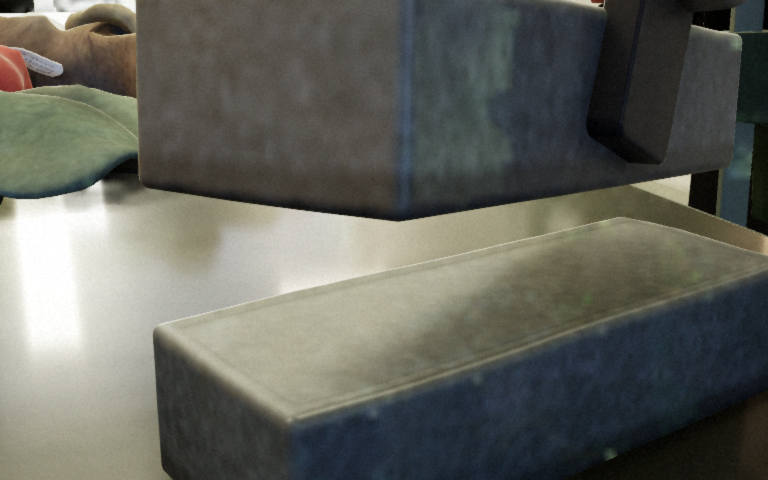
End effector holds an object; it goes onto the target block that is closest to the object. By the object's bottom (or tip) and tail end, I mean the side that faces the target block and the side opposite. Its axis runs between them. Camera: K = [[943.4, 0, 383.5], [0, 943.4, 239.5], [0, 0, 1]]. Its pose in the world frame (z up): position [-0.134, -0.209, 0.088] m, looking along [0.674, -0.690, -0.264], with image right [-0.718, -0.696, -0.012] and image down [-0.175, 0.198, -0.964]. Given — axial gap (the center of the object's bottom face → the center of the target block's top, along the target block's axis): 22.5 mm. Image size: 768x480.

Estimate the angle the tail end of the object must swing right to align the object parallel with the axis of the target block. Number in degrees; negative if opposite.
-1
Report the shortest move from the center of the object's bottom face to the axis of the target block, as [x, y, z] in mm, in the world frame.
[0.5, -4.3, 0.0]
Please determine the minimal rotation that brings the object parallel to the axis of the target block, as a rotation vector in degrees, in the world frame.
[-6, -3, 0]
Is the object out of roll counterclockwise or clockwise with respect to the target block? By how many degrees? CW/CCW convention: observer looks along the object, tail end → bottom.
Counterclockwise, 17°
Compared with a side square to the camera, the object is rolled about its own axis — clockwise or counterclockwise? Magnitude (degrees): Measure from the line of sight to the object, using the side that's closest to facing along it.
Clockwise, 30°
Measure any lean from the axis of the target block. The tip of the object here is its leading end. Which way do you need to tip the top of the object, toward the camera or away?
toward
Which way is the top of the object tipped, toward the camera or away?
away
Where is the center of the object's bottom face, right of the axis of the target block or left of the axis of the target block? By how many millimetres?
Left, 2.2 mm
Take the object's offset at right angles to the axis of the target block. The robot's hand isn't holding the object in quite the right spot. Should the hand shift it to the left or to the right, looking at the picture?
It should shift it to the right.
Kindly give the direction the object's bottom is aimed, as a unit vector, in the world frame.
[-0.05, 0.10, -0.99]
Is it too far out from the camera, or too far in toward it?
Too far in toward the camera, 3.8 mm.
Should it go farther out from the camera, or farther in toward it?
Farther out from the camera, 3.8 mm.
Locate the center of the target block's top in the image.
(503, 287)
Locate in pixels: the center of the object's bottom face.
(494, 178)
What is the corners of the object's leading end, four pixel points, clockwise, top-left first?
(134, 190), (537, 155), (733, 169), (401, 226)
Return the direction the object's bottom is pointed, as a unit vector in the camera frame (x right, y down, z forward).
[-0.03, 0.99, 0.16]
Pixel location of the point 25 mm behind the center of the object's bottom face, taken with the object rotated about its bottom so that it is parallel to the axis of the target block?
(496, 40)
